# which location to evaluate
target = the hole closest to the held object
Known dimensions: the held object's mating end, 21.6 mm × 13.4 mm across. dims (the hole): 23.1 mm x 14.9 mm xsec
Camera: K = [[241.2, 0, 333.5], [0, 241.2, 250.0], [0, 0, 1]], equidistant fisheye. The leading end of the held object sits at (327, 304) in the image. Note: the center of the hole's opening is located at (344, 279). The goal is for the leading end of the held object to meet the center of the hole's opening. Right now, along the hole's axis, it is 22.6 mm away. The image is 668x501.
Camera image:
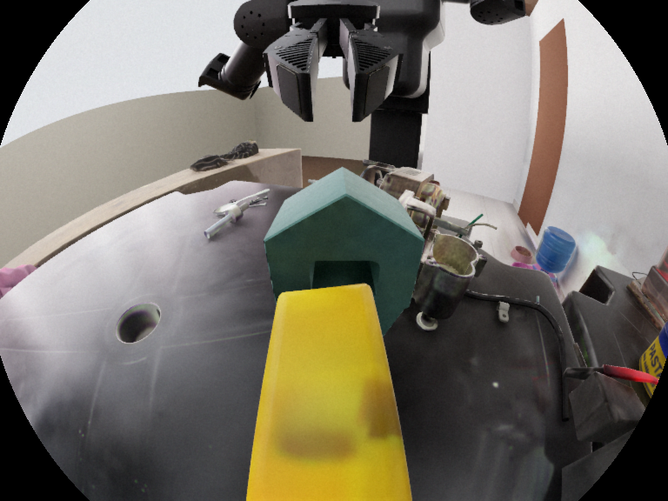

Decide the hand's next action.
Turn the held object 6° clockwise, as seen from its back end. Move the held object 4.7 mm right and 10.4 mm to the far side. Then slide it straight in.
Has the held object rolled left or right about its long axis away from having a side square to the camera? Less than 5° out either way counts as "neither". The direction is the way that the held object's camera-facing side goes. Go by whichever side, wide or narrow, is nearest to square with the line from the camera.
left
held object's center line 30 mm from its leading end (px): (323, 434)
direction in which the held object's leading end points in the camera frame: [0.00, -0.51, 0.86]
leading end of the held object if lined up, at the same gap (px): (346, 332)
